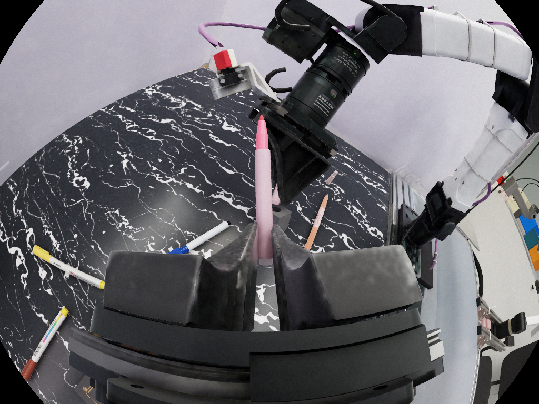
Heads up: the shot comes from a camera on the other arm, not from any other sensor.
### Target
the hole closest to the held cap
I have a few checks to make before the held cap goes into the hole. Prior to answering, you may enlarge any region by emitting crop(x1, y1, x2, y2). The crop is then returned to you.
crop(210, 140, 310, 240)
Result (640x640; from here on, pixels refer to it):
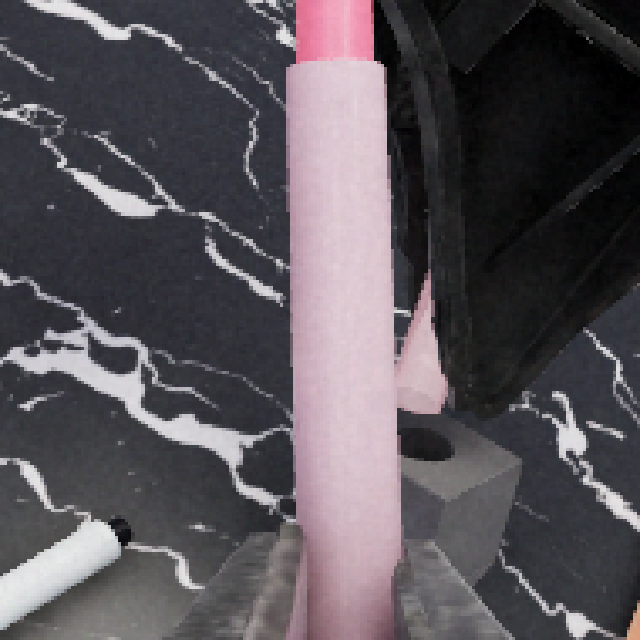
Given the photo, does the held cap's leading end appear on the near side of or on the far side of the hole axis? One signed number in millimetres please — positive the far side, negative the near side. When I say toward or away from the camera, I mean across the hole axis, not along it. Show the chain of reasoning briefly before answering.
Leading end at [413, 400], hole at [422, 444]
Gap along the axis ≈ 7.1 mm
Pushed straight in, it lands at [407, 429]
Its miss has a component of 11.5 px to the far side
Scale that way ≈ 2.4 px/mm
Offset = 11.5 / 2.4 = 4.8 mm
=> 4.8
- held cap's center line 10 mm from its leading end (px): [429, 358]
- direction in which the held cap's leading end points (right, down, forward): [-0.30, 0.85, 0.43]
